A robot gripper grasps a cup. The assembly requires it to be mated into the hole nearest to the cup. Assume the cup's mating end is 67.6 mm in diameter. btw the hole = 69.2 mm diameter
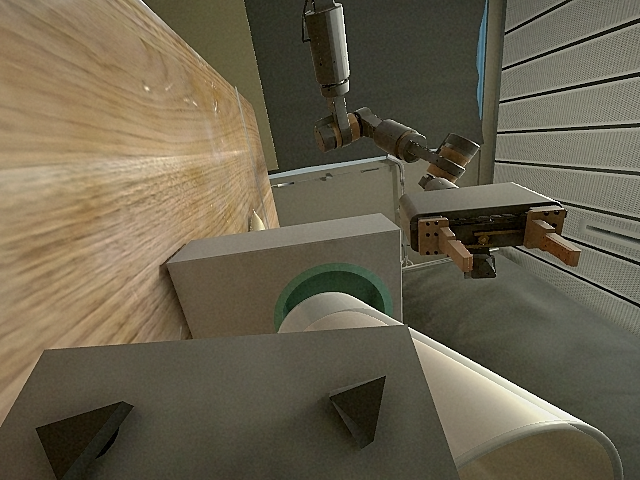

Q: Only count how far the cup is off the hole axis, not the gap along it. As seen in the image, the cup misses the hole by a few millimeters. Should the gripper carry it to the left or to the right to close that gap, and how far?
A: To the right, 8.0 mm
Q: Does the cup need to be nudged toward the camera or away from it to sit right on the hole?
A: Away from it
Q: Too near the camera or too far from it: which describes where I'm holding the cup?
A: Too near the camera.
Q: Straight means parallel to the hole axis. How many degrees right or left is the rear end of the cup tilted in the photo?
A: 13° right.
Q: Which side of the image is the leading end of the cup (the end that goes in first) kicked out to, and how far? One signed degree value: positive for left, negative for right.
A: 13°
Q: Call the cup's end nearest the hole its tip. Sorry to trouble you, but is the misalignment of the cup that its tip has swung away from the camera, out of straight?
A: Yes
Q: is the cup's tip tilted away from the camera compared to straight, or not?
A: yes
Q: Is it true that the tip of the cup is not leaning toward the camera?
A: Yes
